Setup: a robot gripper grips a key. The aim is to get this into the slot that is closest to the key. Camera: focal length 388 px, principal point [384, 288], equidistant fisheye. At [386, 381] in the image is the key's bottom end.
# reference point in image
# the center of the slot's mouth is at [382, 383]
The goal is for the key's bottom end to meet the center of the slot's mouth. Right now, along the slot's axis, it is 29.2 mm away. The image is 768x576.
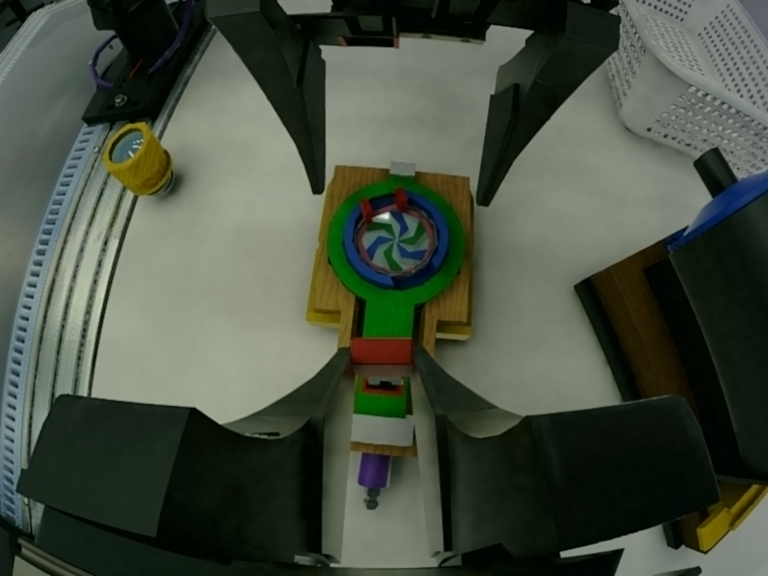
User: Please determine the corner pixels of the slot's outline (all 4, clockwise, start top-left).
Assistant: [367, 376], [399, 379], [398, 391], [366, 388]

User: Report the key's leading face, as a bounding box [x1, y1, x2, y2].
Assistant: [370, 377, 401, 384]

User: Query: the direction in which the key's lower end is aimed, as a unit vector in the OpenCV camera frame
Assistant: [0.03, 0.43, 0.90]

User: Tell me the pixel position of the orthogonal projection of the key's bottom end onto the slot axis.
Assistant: [382, 381]

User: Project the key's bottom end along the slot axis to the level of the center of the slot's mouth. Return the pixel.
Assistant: [385, 383]

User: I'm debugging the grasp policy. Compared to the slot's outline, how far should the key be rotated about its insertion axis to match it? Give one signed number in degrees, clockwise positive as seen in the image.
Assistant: 4.7°

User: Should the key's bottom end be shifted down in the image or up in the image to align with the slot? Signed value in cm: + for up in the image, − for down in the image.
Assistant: 0.0

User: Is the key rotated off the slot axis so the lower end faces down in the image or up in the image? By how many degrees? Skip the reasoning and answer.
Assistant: 9.5° down

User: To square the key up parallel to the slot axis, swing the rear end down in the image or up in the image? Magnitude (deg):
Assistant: 9.5° down

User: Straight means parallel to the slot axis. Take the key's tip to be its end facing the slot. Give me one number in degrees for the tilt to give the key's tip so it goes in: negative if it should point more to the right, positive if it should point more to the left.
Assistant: +2.0°

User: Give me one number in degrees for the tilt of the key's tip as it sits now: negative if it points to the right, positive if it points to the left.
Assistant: -2.0°
